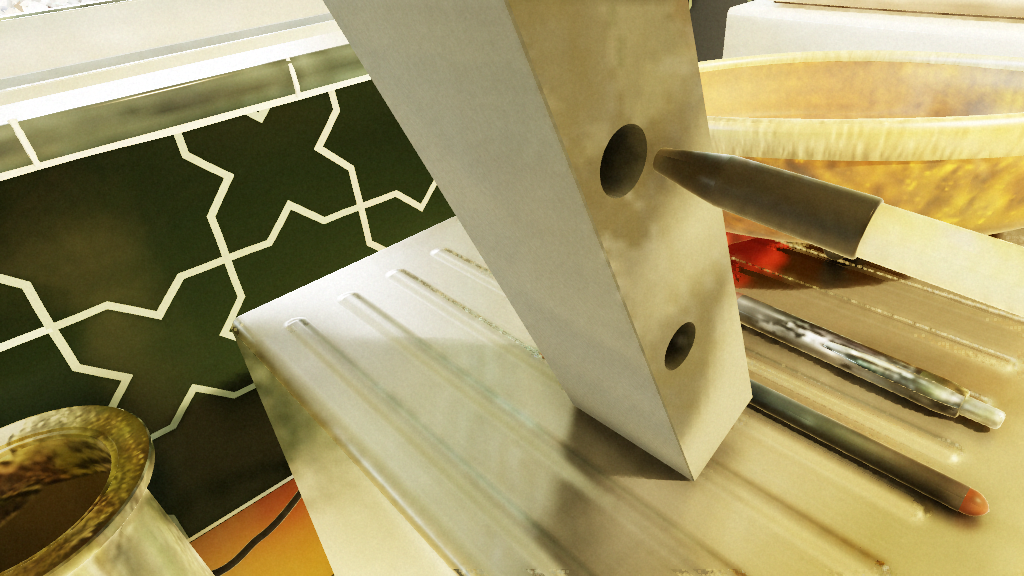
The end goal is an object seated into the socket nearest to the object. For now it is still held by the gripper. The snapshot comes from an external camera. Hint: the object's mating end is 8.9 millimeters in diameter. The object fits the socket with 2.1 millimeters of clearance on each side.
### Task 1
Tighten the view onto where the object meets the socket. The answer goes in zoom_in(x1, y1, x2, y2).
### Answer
zoom_in(550, 10, 880, 340)
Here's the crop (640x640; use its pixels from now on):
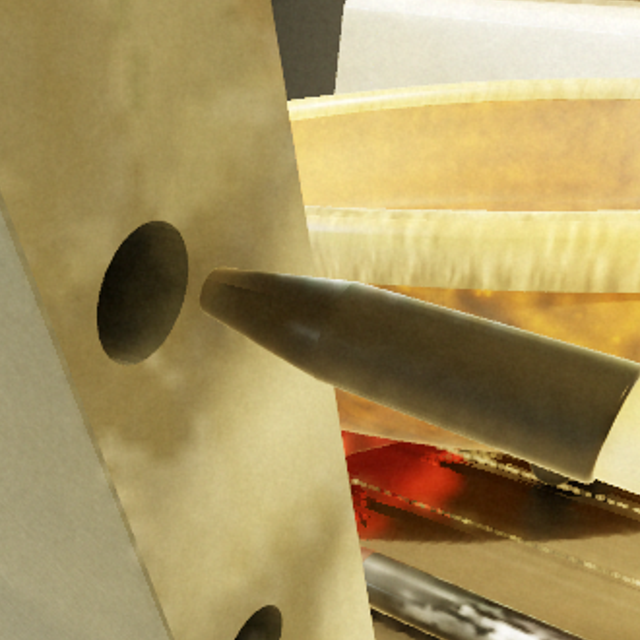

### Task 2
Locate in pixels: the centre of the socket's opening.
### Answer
[144, 294]

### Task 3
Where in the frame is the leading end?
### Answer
[209, 288]

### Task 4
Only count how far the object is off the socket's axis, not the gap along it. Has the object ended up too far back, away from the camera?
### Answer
Yes

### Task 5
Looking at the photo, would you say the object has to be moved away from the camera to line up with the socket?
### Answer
No

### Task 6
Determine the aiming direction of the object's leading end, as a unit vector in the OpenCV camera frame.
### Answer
[-0.74, -0.41, 0.53]

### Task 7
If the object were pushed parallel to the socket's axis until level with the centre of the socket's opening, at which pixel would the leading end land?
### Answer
[162, 276]

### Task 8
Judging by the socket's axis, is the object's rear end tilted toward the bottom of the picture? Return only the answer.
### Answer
yes

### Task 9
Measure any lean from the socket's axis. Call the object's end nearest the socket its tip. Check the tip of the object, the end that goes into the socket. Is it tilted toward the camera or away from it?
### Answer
Toward the camera

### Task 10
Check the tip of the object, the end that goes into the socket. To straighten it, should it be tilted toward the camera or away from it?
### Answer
Away from it

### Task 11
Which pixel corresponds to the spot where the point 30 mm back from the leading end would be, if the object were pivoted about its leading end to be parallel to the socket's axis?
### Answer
[562, 379]
